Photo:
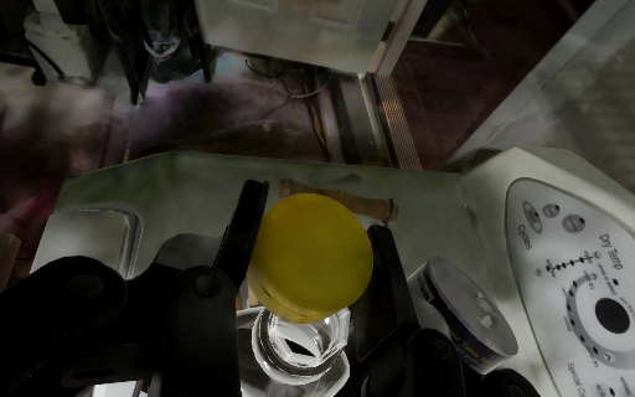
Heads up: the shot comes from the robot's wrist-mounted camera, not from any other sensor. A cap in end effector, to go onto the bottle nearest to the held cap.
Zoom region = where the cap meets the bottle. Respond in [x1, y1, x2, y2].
[110, 127, 380, 397]
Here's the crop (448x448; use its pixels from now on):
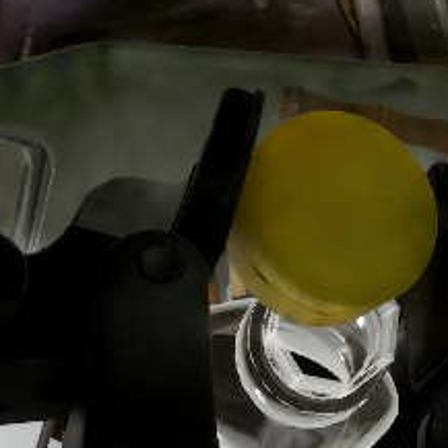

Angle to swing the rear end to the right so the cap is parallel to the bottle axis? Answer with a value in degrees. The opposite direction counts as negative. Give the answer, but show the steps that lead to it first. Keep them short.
Leading end at (316, 230)
10 mm back along its center line: (335, 212)
If it were straight, that would be at (327, 210)
The difference has a component of 7.8 px to the right
At about 5.73 px/mm, that's 7.8 / 5.73 = 1.4 mm
Its rear end leans asin(1.4 / 10) = 8° that way, so its leading end points to the left
Answer: -8

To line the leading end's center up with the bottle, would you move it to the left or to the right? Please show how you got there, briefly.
Leading end at (316, 230), bottle at (336, 319)
Gap along the axis ≈ 24.5 mm
Pushed straight on, it lands at (295, 268)
Its miss has a component of 42.9 px to the left
Scale that way ≈ 4.53 px/mm
Offset = 42.9 / 4.53 = 9.5 mm
Answer: right

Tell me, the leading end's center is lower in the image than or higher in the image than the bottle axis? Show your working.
Leading end at (316, 230), bottle at (336, 319)
Gap along the axis ≈ 24.5 mm
Pushed straight on, it lands at (295, 268)
Its miss has a component of 47.8 px toward the top of the picture
Scale that way ≈ 4.63 px/mm
Offset = 47.8 / 4.63 = 10.3 mm
Answer: higher
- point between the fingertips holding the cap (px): (332, 159)
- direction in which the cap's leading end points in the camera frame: [-0.36, 0.48, 0.80]
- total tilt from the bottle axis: 8°
